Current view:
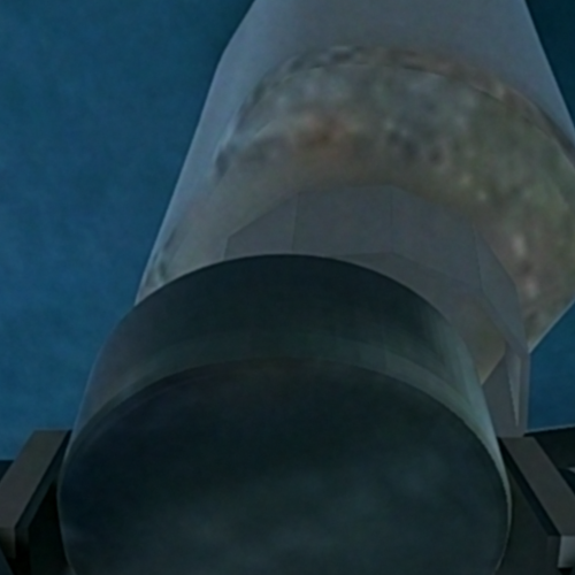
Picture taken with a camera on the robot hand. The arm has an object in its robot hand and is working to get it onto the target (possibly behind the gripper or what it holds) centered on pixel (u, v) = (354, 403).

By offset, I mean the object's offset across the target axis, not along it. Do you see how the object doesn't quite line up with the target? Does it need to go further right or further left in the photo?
It needs to go further right.
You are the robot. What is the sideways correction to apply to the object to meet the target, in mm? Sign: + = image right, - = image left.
+10.7 mm
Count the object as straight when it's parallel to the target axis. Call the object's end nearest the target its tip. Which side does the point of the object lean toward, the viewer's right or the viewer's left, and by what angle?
The viewer's left, 4°
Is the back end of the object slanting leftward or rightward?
It slants rightward.
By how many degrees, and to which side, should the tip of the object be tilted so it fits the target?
4° to the right
